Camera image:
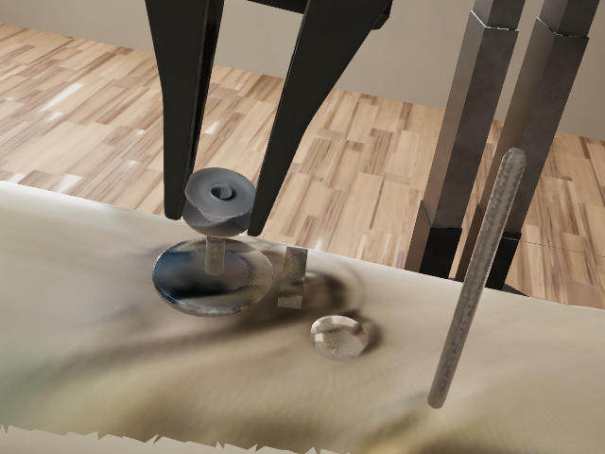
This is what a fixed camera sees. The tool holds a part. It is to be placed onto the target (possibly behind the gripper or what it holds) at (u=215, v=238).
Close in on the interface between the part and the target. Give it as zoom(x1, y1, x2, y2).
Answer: zoom(160, 140, 290, 270)
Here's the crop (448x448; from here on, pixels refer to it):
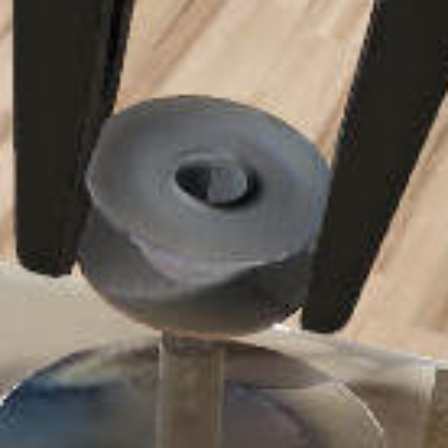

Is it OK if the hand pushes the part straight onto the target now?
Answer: No. Tilt the part's rear end 6° to the left and 10° further from the camera, pivoting on its lower end. Shift the part 0.9 mm nearer to the camera. Then guide it straight on.

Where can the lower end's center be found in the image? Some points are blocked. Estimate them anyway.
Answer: (196, 251)

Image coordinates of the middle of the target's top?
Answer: (192, 340)

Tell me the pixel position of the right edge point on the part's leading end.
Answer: (317, 266)

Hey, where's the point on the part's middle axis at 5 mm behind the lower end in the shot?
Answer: (205, 207)

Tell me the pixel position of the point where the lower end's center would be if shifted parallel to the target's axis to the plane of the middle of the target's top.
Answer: (192, 334)

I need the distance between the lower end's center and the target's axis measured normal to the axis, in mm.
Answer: 0.9 mm
